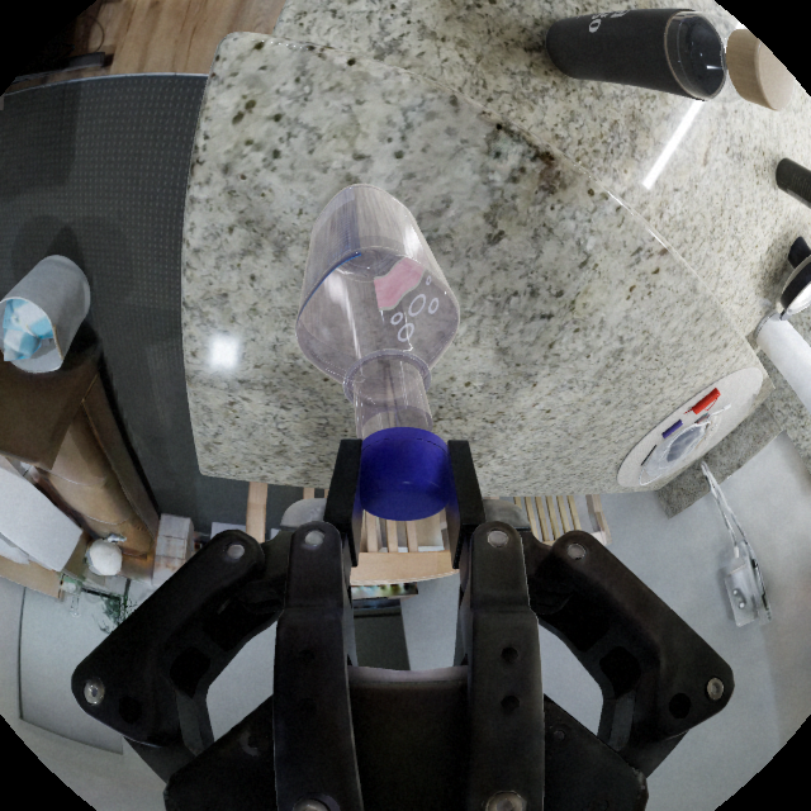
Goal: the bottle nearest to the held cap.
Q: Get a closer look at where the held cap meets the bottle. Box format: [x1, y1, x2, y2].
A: [320, 380, 480, 540]
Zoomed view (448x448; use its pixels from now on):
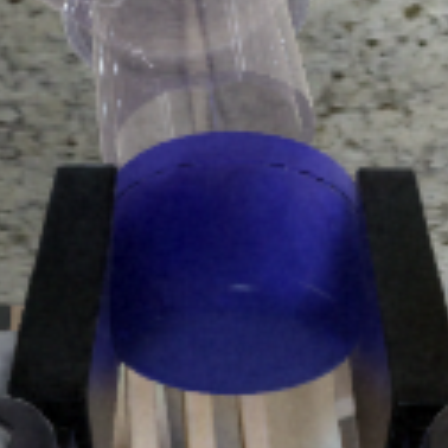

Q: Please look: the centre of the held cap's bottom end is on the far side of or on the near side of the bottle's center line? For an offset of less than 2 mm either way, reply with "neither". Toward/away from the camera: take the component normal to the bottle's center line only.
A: far side

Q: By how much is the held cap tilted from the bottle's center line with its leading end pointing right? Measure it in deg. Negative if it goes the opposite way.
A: +8.6
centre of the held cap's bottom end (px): (232, 204)
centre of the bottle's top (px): (209, 141)
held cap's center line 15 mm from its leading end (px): (232, 316)
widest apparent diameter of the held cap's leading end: 250 px
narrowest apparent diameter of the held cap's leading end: 135 px
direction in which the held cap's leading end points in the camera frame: [0.00, -0.76, 0.65]
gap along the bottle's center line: 4.3 mm
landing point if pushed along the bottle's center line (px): (227, 175)
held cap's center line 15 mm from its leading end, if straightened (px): (252, 315)
